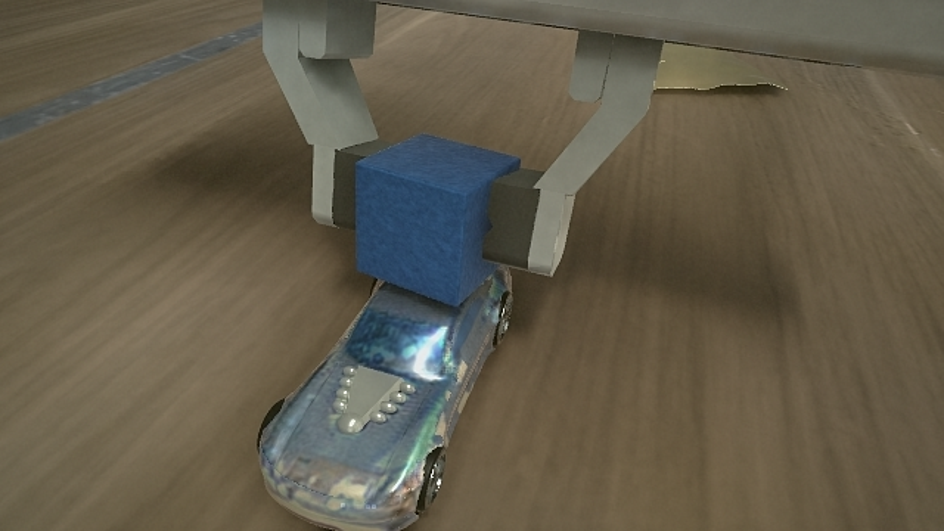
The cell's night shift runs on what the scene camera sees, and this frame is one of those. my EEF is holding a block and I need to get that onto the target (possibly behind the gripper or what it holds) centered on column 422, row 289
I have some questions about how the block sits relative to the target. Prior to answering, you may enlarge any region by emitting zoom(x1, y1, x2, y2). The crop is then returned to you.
zoom(340, 120, 570, 350)
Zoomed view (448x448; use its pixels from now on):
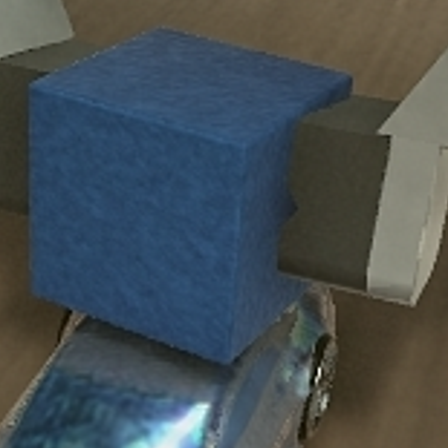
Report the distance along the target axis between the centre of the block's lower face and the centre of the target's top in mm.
2.0 mm
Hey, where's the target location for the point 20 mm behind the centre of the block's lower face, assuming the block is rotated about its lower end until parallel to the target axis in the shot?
[188, 128]
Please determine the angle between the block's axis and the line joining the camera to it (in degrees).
60 degrees
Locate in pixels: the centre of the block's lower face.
[184, 284]
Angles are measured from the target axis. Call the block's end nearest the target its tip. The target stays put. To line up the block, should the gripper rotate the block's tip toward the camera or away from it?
Rotate the tip 5° away from the camera.
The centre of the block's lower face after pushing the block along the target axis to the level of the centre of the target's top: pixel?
[184, 298]
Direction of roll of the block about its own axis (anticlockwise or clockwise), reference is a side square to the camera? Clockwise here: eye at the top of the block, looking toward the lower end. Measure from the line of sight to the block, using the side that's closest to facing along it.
Clockwise
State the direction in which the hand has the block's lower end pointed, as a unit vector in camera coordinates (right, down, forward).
[-0.08, 0.87, 0.49]
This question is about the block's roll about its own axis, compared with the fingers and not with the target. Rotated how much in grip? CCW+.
-10°
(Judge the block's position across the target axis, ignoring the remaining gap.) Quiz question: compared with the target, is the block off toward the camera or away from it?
Away from it
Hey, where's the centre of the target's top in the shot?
[160, 330]
